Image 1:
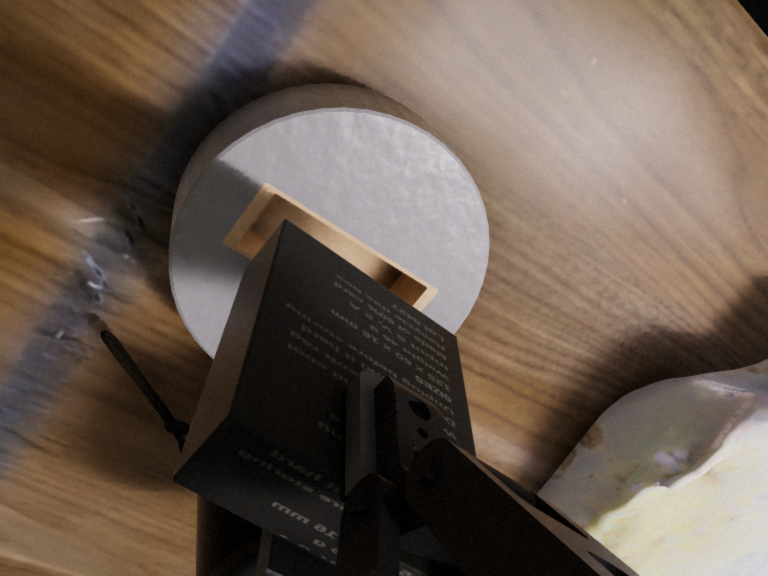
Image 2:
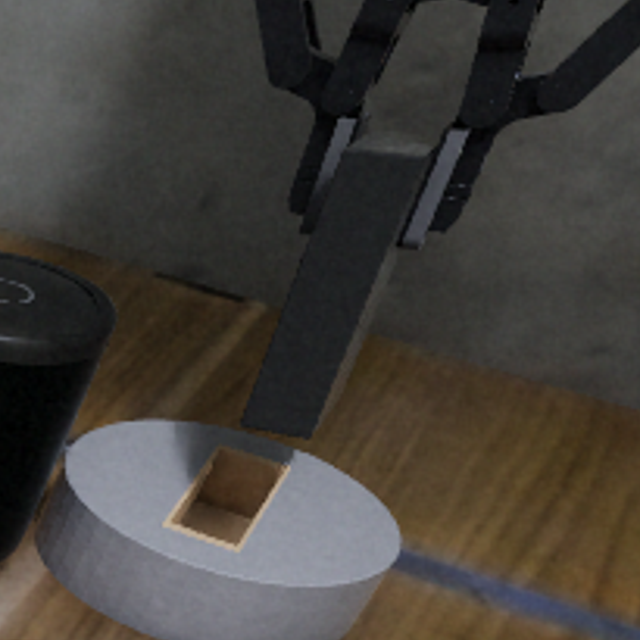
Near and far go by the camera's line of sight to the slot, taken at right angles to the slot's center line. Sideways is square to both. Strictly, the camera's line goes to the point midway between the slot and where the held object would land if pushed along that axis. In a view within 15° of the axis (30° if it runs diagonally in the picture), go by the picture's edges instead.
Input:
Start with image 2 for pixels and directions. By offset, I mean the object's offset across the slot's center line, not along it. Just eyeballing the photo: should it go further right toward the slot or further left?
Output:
It should go further left.
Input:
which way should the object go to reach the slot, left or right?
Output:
left
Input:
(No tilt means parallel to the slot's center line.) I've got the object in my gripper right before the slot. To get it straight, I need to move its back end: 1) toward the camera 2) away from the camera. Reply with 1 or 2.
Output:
1
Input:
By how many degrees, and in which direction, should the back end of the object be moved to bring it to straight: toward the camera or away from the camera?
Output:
10°, toward the camera
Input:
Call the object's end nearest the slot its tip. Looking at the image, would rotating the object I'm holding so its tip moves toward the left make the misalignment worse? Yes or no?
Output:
No
